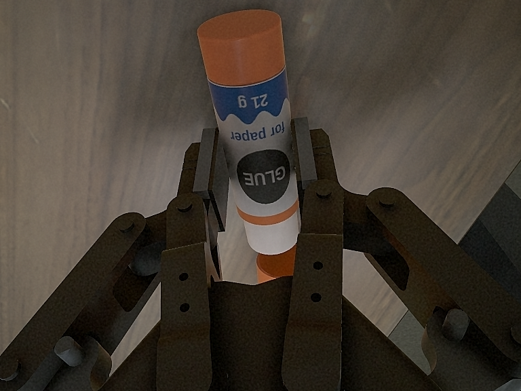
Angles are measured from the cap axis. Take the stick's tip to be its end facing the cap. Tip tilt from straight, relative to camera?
9° away from the camera.
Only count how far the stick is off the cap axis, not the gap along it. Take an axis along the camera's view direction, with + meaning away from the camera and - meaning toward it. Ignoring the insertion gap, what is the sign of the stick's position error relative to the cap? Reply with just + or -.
+
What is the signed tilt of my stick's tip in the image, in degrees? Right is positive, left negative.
5°
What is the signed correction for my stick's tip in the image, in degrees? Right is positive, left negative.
-5°
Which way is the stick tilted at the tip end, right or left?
Right
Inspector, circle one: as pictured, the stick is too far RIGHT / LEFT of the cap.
Left
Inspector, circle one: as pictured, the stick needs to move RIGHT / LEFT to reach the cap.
Right
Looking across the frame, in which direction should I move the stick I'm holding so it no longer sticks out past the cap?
To the right.
